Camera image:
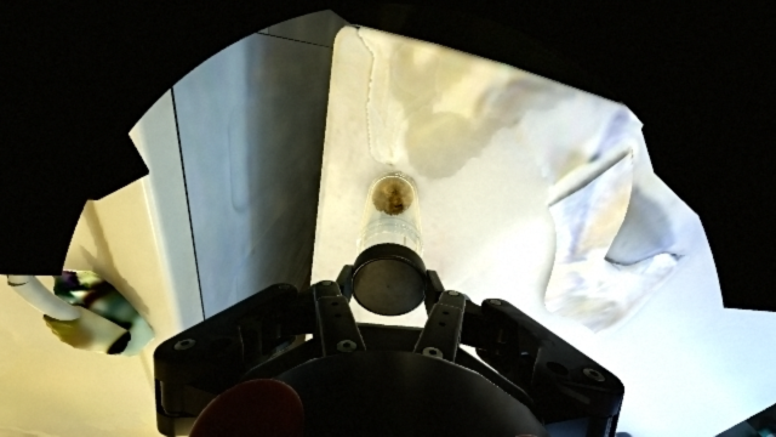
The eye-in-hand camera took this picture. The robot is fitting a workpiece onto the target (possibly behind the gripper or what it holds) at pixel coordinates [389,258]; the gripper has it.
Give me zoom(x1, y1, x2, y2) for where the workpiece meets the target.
zoom(310, 190, 450, 330)
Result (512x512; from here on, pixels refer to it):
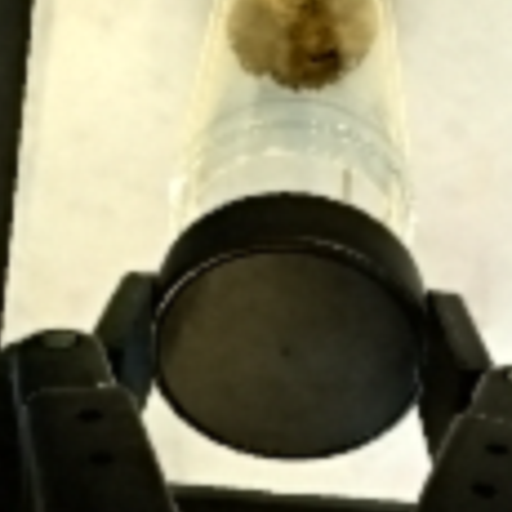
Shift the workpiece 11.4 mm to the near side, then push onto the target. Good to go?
Not yet. Swing the workpiece's rear end 3 degrees to the far side, pivoting on its leading end. Then make that move, and guide it straight on.
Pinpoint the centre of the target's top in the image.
(289, 248)
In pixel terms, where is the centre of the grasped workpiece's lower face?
(290, 306)
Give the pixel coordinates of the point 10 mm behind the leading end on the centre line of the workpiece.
(288, 341)
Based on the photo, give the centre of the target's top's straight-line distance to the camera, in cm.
18.4 cm
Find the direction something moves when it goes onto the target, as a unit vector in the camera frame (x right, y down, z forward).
[0.06, -0.49, 0.87]
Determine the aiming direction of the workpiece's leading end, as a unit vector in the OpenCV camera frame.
[0.04, -0.45, 0.89]
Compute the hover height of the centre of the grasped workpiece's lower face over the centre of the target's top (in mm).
2.6
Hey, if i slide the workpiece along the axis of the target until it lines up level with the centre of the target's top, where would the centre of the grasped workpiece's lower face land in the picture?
(290, 296)
